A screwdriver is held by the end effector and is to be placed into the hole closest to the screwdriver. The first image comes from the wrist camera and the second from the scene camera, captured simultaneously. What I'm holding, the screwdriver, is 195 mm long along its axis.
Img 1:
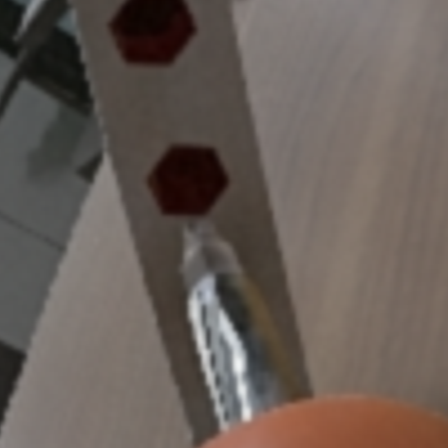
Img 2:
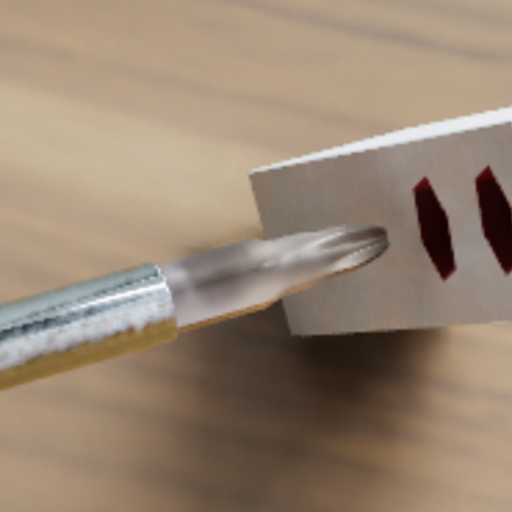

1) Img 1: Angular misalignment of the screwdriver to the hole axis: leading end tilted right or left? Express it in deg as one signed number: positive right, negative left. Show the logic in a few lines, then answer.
Leading end at (197, 228)
30 mm back along its center line: (232, 325)
If it were straight, that would be at (230, 331)
The difference has a component of 3.0 px right
At about 9.14 px/mm, that's 3.0 / 9.14 = 0.3 mm
Its back end leans asin(0.3 / 30) = 1° that way, so its leading end points left
So: -1
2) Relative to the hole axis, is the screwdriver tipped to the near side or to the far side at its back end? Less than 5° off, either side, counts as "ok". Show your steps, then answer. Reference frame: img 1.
Leading end at (197, 228)
30 mm back along its center line: (232, 325)
If it were straight, that would be at (230, 331)
The difference has a component of 5.4 px to the near side
At about 8.03 px/mm, that's 5.4 / 8.03 = 0.7 mm
Its back end leans asin(0.7 / 30) = 1° that way, so its leading end points to the far side
So: ok
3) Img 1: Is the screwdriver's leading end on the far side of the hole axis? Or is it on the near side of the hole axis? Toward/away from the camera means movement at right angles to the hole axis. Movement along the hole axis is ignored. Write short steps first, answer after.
Img 1: leading end at (197, 228), hole at (188, 180)
Img 2: leading end at (385, 237), hole at (434, 229)
Let g be the gap along the axis, d the offset away from img 1's camera, and s the offset to the right in img 1
s ≈ -0.7 mm
In img 1 it looks 6.4 mm out along the axis: 0.36 g + 0.93 d + 0.01 s = 6.4
In img 2 it looks 5.1 mm out along the axis: 0.96 g + 0.28 d - 0.01 s = 5.1
Solving: g = 3.7 mm, d = 5.5 mm
So: far side
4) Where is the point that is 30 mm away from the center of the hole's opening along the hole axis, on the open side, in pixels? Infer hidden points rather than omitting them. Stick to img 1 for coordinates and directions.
(218, 273)
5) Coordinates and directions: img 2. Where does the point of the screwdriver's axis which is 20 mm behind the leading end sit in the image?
(203, 289)
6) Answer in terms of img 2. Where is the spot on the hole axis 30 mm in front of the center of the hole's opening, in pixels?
(156, 306)
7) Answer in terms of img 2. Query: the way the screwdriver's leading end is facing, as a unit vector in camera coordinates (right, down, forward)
[0.90, -0.28, 0.34]
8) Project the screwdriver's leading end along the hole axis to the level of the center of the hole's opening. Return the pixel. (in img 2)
(418, 227)
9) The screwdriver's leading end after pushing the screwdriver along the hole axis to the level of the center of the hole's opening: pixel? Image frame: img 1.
(194, 217)
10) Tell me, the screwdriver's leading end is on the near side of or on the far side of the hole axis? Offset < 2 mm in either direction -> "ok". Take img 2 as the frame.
far side
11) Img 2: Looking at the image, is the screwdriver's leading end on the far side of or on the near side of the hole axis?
far side
